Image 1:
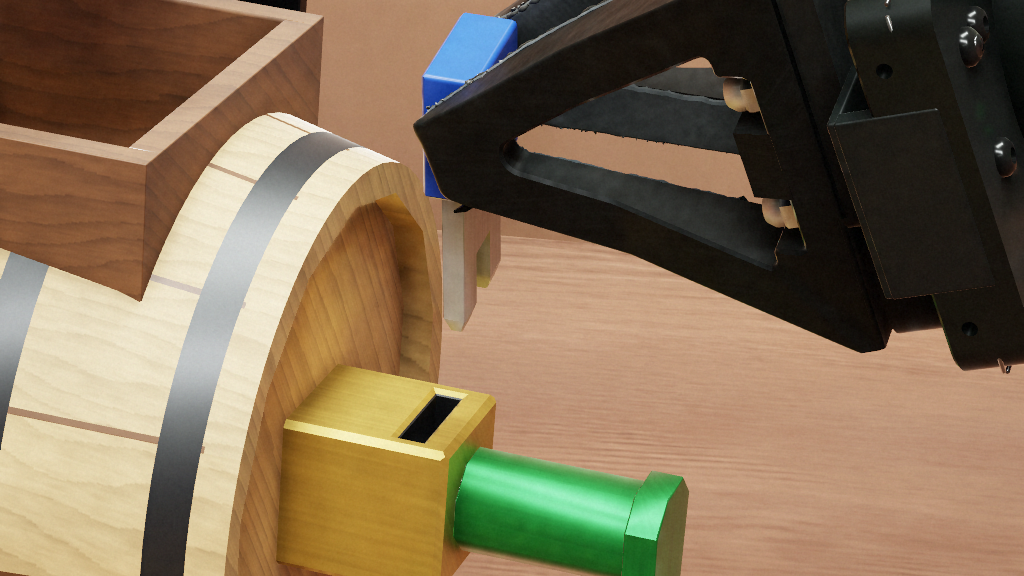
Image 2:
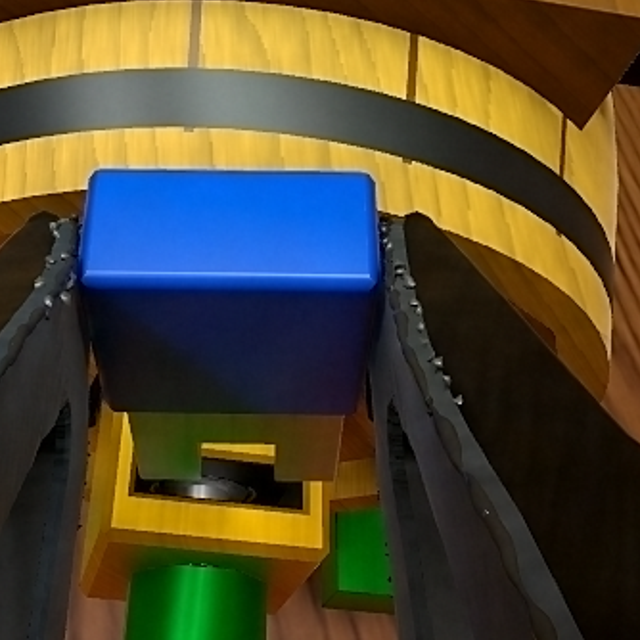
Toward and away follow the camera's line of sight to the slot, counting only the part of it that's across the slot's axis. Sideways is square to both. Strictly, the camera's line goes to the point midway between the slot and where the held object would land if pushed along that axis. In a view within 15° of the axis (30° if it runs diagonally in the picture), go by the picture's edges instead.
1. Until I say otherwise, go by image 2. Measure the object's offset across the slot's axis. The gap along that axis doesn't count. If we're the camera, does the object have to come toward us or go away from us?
away from us
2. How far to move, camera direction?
7.0 mm away from the camera.
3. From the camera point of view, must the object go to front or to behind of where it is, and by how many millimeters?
To behind, 7.0 mm
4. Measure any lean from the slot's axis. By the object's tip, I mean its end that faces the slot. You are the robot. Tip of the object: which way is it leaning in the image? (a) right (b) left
a
